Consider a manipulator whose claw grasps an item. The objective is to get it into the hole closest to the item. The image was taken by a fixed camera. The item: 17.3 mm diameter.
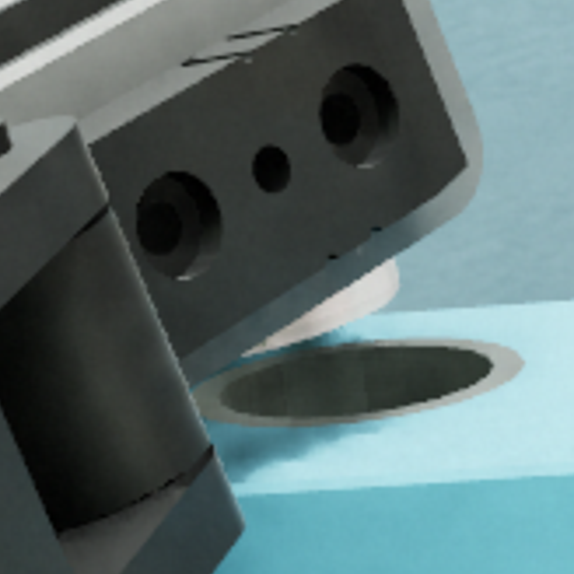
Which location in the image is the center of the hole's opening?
(356, 380)
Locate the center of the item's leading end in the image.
(278, 328)
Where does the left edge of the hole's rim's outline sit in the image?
(217, 398)
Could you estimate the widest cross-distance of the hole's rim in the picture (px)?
275 px
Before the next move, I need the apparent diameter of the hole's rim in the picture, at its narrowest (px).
65 px
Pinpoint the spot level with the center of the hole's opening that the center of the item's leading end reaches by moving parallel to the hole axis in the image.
(283, 368)
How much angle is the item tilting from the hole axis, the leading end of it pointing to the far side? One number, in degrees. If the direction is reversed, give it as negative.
-3
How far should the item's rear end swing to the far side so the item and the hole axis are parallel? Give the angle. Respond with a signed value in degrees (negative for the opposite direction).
-3
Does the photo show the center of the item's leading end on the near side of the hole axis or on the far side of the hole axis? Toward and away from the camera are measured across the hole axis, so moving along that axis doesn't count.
far side
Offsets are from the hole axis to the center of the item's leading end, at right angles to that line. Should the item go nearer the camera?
Yes
